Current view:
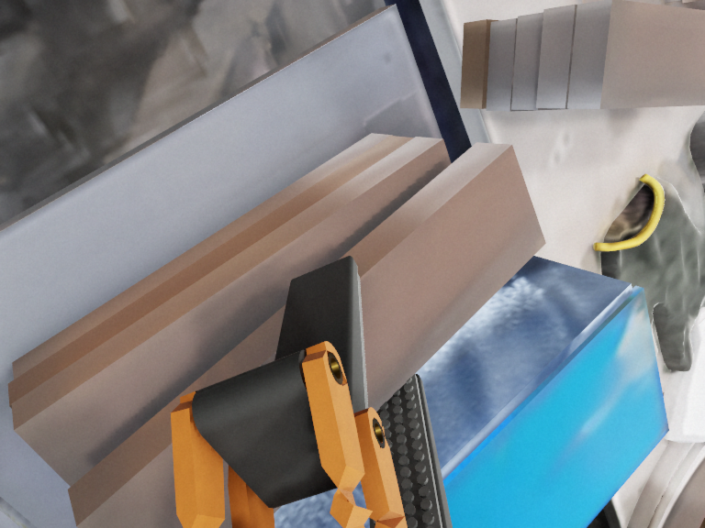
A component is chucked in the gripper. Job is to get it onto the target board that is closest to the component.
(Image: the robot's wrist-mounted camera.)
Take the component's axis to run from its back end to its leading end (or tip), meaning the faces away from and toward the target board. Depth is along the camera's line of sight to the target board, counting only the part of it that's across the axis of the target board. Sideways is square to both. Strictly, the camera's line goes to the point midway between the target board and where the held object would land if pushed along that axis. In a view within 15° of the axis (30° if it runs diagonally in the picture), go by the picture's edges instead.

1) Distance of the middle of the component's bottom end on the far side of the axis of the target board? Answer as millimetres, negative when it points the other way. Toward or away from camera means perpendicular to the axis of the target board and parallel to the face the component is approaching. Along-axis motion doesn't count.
+10
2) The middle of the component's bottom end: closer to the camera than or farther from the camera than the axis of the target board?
farther
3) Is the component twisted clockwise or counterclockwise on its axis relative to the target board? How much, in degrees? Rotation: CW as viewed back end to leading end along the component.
counterclockwise, 4.5°
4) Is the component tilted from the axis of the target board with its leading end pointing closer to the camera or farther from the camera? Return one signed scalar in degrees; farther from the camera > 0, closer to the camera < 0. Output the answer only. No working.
+0.1
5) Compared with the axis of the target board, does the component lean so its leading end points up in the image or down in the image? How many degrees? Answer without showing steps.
down, 1.3°
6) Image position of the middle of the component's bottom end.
(333, 337)
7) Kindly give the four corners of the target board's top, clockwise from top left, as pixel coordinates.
(11, 430), (443, 137), (475, 233), (104, 521)
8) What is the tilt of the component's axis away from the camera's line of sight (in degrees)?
37.5°
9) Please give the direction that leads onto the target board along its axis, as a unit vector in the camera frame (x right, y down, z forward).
[-0.53, -0.24, 0.81]
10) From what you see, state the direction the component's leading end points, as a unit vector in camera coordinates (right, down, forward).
[-0.54, -0.22, 0.81]
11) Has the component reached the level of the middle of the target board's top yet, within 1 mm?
no
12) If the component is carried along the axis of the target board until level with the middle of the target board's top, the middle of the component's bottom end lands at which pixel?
(311, 322)
